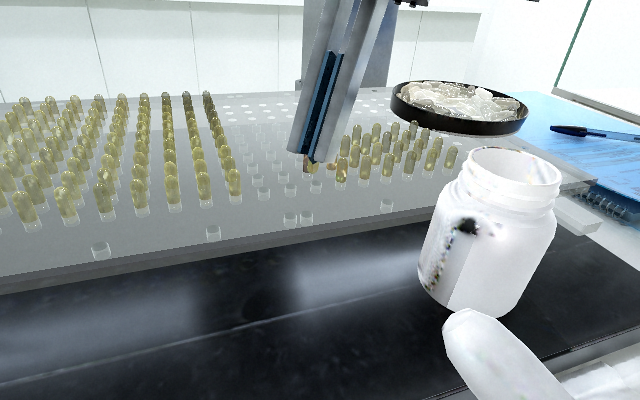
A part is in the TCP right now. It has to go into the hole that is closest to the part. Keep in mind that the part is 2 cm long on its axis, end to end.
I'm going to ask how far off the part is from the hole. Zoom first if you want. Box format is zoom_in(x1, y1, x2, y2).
zoom_in(250, 130, 350, 230)
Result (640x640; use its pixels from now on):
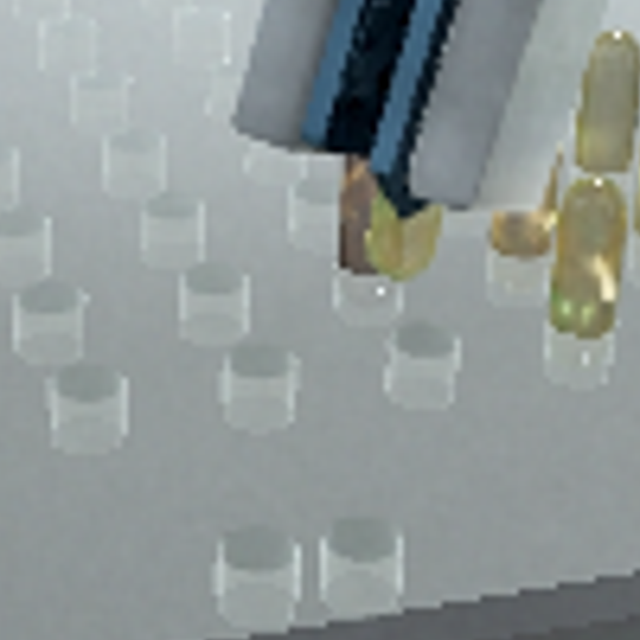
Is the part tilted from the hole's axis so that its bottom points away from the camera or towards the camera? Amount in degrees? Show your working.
Bottom at (394, 277)
10 mm back along its center line: (415, 172)
If it were straight, that would be at (400, 175)
The difference has a component of 5.2 px away from the camera
At about 5.09 px/mm, that's 5.2 / 5.09 = 1.0 mm
Its top leans asin(1.0 / 10) = 6° that way, so its bottom points towards the camera
Final answer: 6° towards
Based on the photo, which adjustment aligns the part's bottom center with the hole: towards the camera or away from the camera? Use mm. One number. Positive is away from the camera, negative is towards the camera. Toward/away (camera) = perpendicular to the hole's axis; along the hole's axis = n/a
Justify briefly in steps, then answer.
Bottom at (394, 277), hole at (424, 340)
Gap along the axis ≈ 6.4 mm
Pushed straight in, it lands at (390, 340)
Its miss has a component of 2.5 px towards the camera
Scale that way ≈ 5.54 px/mm
Offset = 2.5 / 5.54 = 0.5 mm
Final answer: +0.5
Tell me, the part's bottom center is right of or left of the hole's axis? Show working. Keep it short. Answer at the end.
Bottom at (394, 277), hole at (424, 340)
Gap along the axis ≈ 6.4 mm
Pushed straight in, it lands at (390, 340)
Its miss has a component of 33.7 px left
Scale that way ≈ 11.1 px/mm
Offset = 33.7 / 11.1 = 3.0 mm
Final answer: left
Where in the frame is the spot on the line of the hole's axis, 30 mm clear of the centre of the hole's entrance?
(446, 28)
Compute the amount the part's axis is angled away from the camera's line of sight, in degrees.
68
